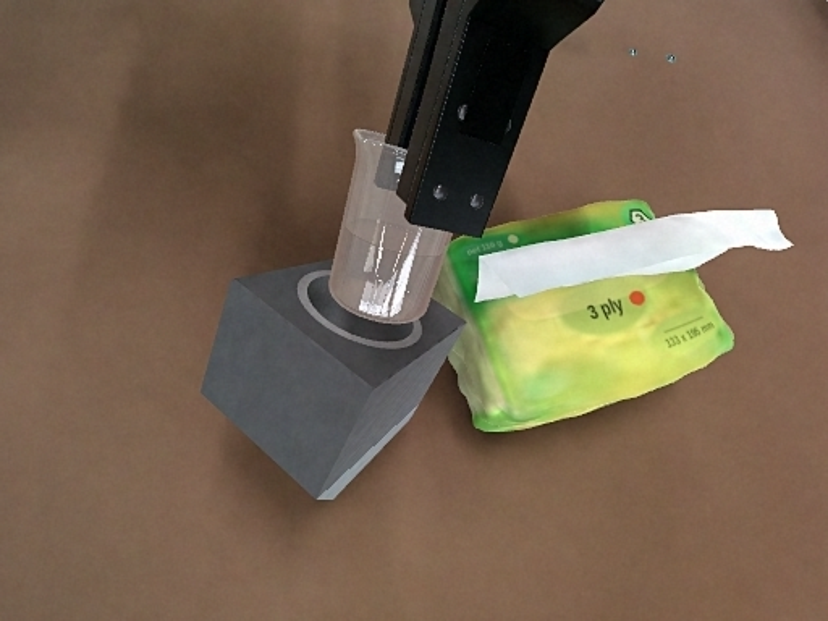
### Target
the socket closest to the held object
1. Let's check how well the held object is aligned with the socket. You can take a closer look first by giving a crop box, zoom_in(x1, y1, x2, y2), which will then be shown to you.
zoom_in(270, 190, 500, 420)
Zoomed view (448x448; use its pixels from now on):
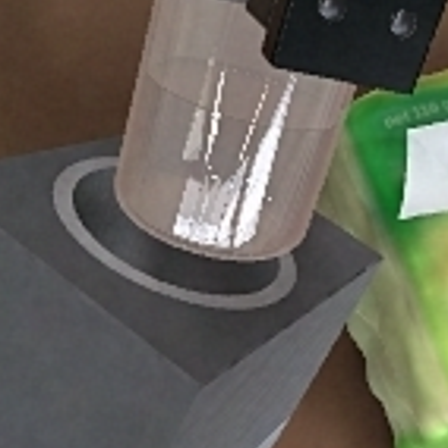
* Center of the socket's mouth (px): (179, 226)
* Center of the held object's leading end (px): (207, 219)
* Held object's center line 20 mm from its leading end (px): (237, 112)
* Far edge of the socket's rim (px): (199, 185)
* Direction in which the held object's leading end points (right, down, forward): [-0.28, 0.87, 0.41]
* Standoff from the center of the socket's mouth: 3.6 mm
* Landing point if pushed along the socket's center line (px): (200, 236)
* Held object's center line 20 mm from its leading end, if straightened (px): (254, 120)
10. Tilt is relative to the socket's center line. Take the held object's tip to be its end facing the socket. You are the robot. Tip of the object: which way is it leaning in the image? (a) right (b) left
a
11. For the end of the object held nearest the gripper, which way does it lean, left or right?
left
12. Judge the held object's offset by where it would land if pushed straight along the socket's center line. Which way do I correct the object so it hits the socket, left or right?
left
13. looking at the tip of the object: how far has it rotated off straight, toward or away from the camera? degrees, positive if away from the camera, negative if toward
-2°
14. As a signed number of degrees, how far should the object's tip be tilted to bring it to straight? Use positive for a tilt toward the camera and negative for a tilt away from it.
-2°
